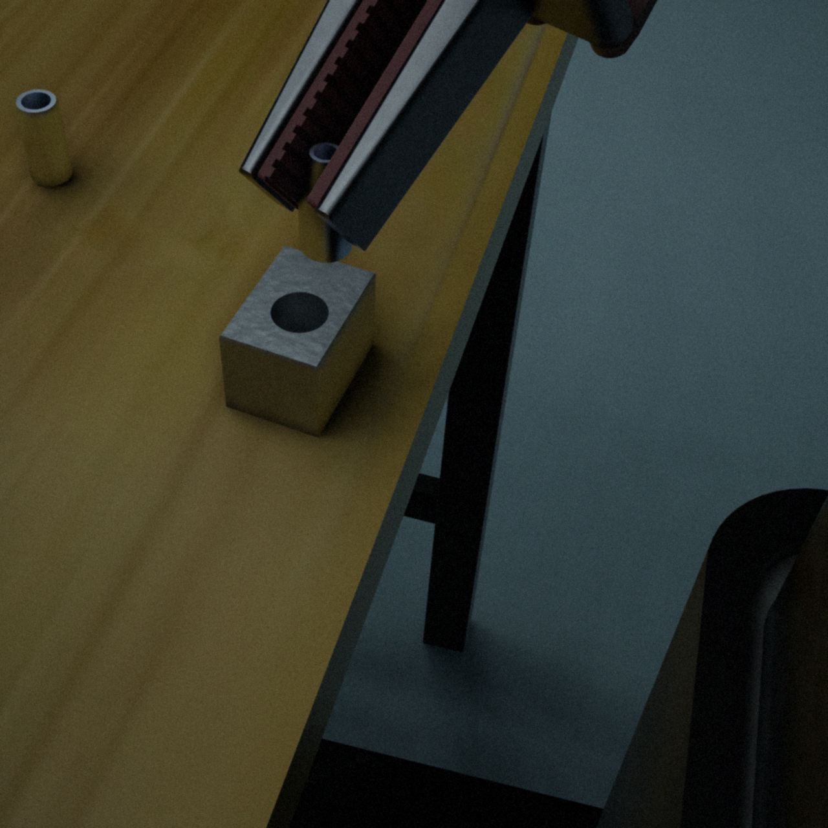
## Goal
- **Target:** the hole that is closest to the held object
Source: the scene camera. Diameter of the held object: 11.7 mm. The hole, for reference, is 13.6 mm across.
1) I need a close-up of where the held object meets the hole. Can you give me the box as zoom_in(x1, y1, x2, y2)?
zoom_in(120, 70, 470, 420)
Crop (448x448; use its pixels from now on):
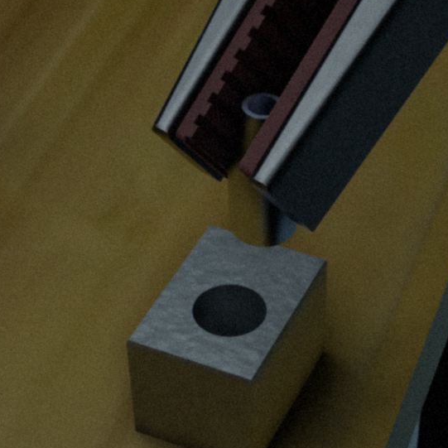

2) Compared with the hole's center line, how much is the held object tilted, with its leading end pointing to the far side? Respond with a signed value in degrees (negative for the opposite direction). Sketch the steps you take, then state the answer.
If it were straight, the held object would be seen about 49° from end-on
It's seen about 49° from end-on
Its top leans 49 - 49 = 0°
Answer: 0

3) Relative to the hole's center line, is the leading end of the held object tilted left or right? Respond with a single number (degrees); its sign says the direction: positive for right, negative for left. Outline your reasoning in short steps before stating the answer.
Leading end at x=263, y=225
20 mm back along its center line: x=263, y=131
If it were straight, that would be at x=262, y=131
The difference has a component of 0.4 px right
At about 6.18 px/mm, that's 0.4 / 6.18 = 0.1 mm
Its top leans asin(0.1 / 20) = 0° that way
Answer: 0

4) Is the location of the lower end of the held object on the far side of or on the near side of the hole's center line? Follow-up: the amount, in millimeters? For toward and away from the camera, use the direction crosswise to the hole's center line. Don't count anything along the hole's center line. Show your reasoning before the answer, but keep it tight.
Leading end at x=263, y=225, hole at x=229, y=310
Gap along the axis ≈ 23.5 mm
Pushed straight in, it lands at x=264, y=322
Its miss has a component of 12.6 px to the near side
Scale that way ≈ 3.85 px/mm
Offset = 12.6 / 3.85 = 3.3 mm
Answer: 3.3 mm to the near side

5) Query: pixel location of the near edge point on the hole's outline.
x=229, y=336

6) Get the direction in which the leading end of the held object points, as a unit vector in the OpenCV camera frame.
[-0.05, 0.66, 0.75]

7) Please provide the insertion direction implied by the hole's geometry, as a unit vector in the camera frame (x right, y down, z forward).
[-0.05, 0.65, 0.76]
